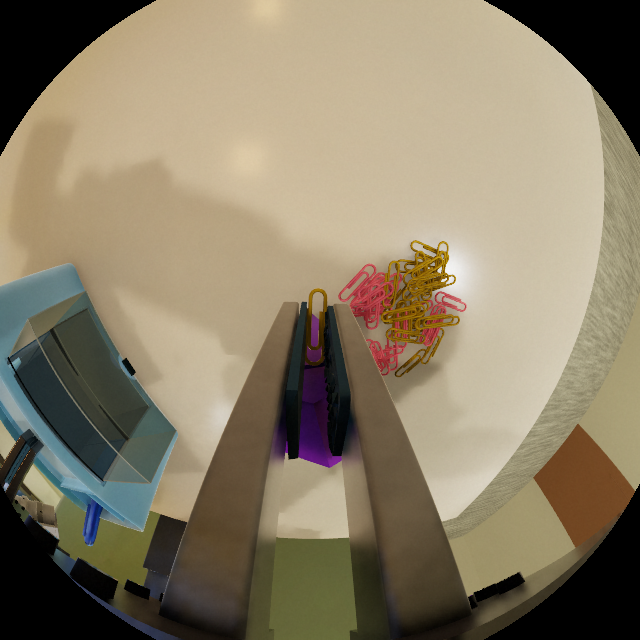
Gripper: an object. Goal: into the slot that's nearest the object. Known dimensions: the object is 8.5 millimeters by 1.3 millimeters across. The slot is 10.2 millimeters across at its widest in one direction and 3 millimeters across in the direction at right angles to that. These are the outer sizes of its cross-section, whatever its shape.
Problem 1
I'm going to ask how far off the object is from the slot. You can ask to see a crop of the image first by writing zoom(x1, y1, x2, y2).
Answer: zoom(230, 290, 360, 420)
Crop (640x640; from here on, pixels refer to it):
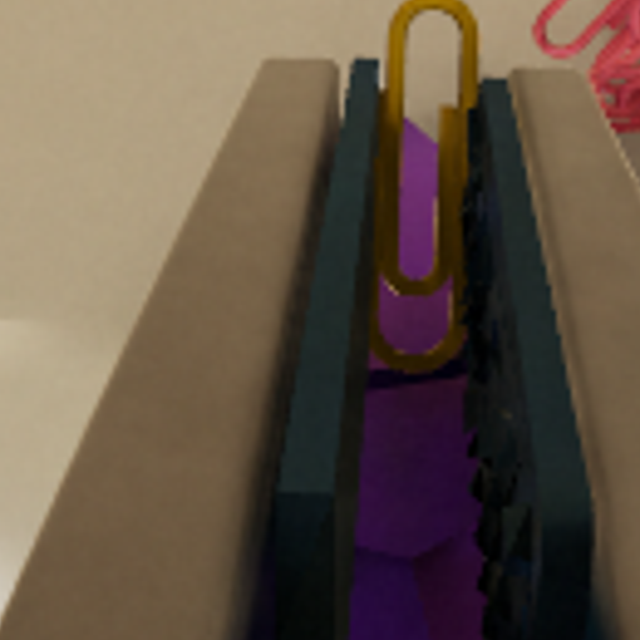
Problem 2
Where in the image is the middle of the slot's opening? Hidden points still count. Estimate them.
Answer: [405, 375]
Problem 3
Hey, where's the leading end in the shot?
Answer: [411, 373]
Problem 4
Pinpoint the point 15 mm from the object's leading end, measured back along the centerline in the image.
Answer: [418, 180]
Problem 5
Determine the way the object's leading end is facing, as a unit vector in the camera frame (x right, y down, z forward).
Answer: [-0.04, 1.00, 0.03]
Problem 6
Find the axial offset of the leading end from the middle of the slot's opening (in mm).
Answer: 1.3
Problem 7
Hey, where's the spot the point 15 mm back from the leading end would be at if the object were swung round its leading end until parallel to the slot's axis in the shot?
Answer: [375, 200]
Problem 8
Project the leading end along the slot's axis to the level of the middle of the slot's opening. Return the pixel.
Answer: [414, 386]
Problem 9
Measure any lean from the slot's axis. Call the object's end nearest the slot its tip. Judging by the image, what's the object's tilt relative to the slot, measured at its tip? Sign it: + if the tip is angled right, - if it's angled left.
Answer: -13.7°
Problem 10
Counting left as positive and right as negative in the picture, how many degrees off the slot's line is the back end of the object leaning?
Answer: -13.7°
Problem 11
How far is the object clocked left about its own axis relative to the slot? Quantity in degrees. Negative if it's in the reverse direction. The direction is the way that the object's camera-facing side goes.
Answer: 0.6
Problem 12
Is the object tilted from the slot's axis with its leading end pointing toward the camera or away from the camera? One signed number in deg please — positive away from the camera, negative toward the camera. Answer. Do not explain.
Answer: -19.1
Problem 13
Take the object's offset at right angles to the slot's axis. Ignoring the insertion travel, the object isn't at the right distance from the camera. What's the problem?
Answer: It's too close to the camera.
